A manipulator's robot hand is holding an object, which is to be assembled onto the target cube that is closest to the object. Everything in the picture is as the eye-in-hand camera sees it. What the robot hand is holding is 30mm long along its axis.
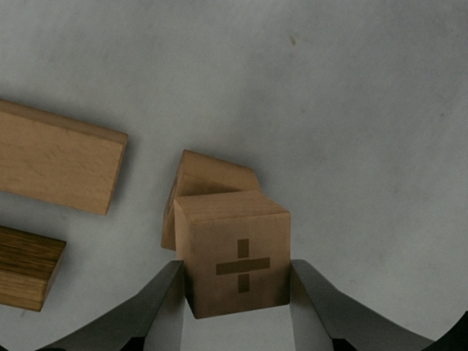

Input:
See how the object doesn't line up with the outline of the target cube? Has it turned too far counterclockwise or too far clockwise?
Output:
counterclockwise
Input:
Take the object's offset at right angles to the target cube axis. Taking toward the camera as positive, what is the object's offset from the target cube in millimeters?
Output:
-2.1 mm
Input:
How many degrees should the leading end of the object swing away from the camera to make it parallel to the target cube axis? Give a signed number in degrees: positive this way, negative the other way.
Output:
-8
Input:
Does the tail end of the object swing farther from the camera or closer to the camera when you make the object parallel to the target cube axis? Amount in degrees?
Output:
8 degrees farther
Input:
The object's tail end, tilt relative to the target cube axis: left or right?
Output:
right
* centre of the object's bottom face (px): x=217, y=234
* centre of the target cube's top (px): x=211, y=222
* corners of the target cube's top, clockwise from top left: x=183, y=173, x=265, y=196, x=237, y=267, x=159, y=248
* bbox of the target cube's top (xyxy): [159, 173, 265, 267]
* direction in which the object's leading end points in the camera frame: [-0.29, -0.19, 0.94]
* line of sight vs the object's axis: 23 degrees
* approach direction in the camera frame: [-0.10, -0.36, 0.93]
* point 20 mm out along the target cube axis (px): x=215, y=250
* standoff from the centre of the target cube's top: 5.3 mm
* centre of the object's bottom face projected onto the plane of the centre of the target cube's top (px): x=216, y=227
